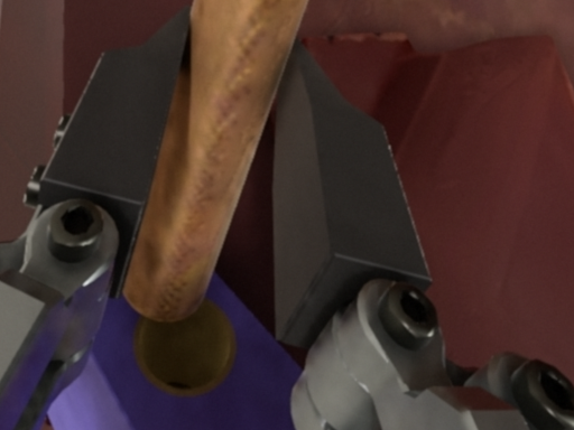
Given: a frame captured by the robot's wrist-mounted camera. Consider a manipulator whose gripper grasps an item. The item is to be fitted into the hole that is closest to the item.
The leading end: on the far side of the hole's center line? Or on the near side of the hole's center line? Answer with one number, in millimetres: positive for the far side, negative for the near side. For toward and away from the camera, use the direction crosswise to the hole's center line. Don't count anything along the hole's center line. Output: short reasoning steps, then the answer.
Leading end at [162, 280], hole at [185, 339]
Gap along the axis ≈ 18.0 mm
Pushed straight in, it lands at [157, 330]
Its miss has a component of 4.9 px to the far side
Scale that way ≈ 3.57 px/mm
Offset = 4.9 / 3.57 = 1.4 mm
Final answer: 1.4
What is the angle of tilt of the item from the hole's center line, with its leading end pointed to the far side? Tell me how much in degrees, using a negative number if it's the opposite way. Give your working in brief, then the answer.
If it were straight, the item would be seen about 41° from end-on
It's seen about 41° from end-on
Its rear end leans 41 - 41 = 0°
Final answer: 0
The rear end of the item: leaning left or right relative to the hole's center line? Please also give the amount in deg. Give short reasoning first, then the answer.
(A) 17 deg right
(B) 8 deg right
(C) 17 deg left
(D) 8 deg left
Leading end at [162, 280]
50 mm back along its center line: [210, 126]
If it were straight, that would be at [180, 118]
The difference has a component of 30.9 px right
At about 4.21 px/mm, that's 30.9 / 4.21 = 7.3 mm
Its rear end leans asin(7.3 / 50) = 8° that way, so its leading end points left
Final answer: B
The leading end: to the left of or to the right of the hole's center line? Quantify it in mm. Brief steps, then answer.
Leading end at [162, 280], hole at [185, 339]
Gap along the axis ≈ 18.0 mm
Pushed straight in, it lands at [157, 330]
Its miss has a component of 28.7 px left
Scale that way ≈ 3.6 px/mm
Offset = 28.7 / 3.6 = 8.0 mm
Final answer: left, 8.0 mm
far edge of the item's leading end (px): [168, 245]
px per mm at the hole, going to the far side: 3.6
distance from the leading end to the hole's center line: 8.1 mm
